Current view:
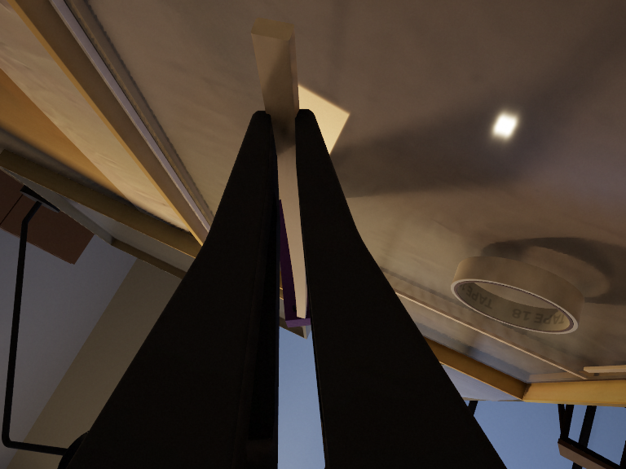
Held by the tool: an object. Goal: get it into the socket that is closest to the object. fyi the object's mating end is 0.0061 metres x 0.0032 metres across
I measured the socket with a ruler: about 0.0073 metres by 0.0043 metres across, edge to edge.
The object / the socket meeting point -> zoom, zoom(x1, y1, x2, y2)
zoom(250, 260, 350, 360)
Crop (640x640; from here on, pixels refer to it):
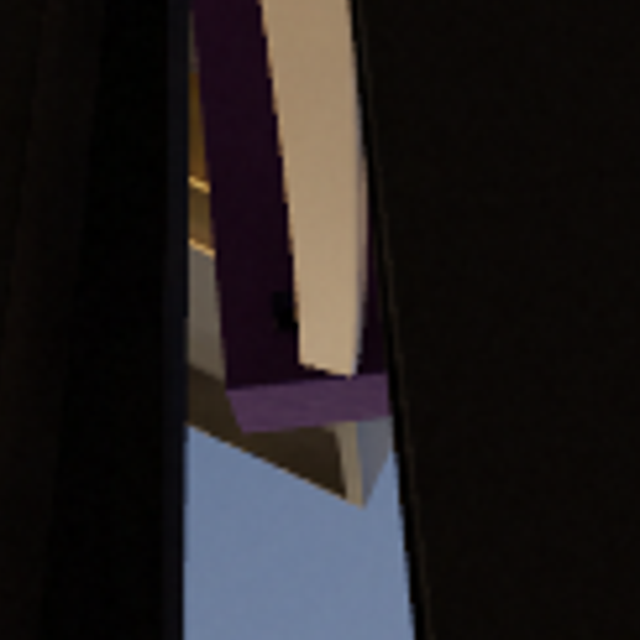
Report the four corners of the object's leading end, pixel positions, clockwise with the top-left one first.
(307, 333), (361, 348), (353, 377), (299, 363)
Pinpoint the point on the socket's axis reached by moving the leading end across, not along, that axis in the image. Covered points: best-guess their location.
(304, 303)
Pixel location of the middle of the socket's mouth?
(305, 308)
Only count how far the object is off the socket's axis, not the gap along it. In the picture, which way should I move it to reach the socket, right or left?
left
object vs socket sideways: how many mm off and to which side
2.7 mm, right
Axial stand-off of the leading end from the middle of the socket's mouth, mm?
Hard to tell when looking along the axis: roughly 0 to 9 mm. A side view would settle it.
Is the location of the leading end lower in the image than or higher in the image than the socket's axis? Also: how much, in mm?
5.5 mm lower
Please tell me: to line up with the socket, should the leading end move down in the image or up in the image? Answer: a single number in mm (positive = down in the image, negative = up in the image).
-5.5
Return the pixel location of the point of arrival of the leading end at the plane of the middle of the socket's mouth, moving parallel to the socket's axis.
(330, 359)
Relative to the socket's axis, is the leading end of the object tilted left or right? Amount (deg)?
0°
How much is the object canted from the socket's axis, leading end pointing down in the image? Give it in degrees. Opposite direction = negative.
+1
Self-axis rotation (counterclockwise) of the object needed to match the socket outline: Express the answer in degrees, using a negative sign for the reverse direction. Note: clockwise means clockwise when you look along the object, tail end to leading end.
+21
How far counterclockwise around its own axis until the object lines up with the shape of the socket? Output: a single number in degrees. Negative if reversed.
+21
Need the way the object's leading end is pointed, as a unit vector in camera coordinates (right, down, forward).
[-0.01, 0.34, 0.94]
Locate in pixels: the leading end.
(330, 355)
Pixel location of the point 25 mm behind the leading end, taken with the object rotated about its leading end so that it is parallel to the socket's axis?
(324, 315)
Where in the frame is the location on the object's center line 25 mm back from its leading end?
(326, 312)
